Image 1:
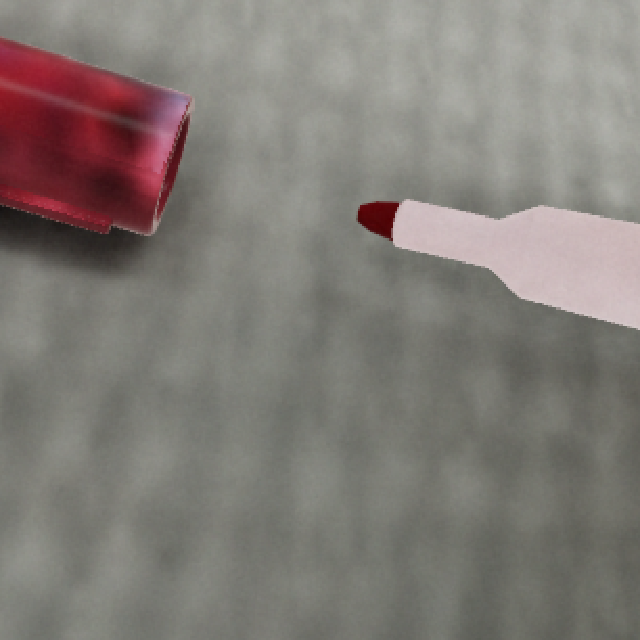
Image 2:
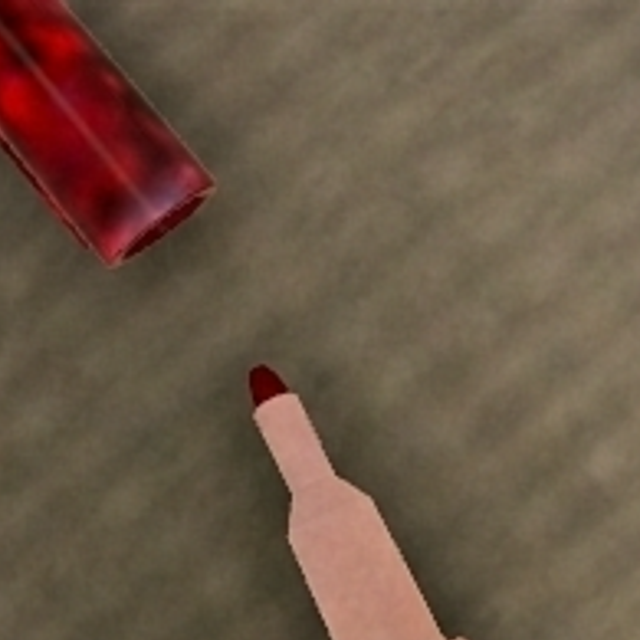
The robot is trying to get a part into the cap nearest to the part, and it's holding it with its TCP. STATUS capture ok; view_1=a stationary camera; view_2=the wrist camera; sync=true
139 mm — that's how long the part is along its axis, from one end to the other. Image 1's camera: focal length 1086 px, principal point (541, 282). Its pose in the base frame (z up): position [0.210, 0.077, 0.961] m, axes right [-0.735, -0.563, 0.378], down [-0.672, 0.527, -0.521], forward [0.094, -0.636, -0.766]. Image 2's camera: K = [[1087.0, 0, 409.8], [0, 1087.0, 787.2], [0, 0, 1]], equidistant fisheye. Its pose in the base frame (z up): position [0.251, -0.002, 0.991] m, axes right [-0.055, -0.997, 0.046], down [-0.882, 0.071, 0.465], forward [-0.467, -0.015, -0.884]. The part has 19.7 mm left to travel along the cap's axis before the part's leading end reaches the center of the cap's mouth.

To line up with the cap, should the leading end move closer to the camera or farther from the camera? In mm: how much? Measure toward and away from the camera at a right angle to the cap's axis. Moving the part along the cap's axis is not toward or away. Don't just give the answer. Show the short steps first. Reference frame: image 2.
Image 2: leading end at (257, 368), cap at (164, 227)
Image 1: leading end at (359, 213), cap at (173, 167)
Let g be the gap along the axis, d the offset away from image 2's camera, and s the offset to the right in image 2
s ≈ -1.7 mm
In image 2 it looks 19.1 mm out along the axis: 0.99 g + 0.13 d = 19.1
In image 1 it looks -1.1 mm across the axis (down is positive): 0.7 d - 0.71 s = -1.1
Solving: g = 19.7 mm, d = -3.3 mm
Final answer: Farther, 3.3 mm
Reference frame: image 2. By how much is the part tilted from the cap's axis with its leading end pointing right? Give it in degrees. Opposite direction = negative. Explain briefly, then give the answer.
Leading end at (257, 368)
20 mm back along its center line: (333, 526)
If it were straight, that would be at (364, 506)
The difference has a component of 35.3 px left
At about 8.95 px/mm, that's 35.3 / 8.95 = 3.9 mm
Its tail end leans asin(3.9 / 20) = 11° that way, so its leading end points right
Final answer: 11
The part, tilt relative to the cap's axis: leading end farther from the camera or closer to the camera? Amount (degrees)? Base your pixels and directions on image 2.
Farther, 18 deg
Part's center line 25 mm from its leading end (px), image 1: (586, 264)
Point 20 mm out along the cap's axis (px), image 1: (356, 223)
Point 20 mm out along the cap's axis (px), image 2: (270, 361)
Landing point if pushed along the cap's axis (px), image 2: (149, 233)
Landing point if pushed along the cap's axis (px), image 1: (174, 155)
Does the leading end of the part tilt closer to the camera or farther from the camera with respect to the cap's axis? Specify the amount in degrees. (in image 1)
Farther, 21 deg
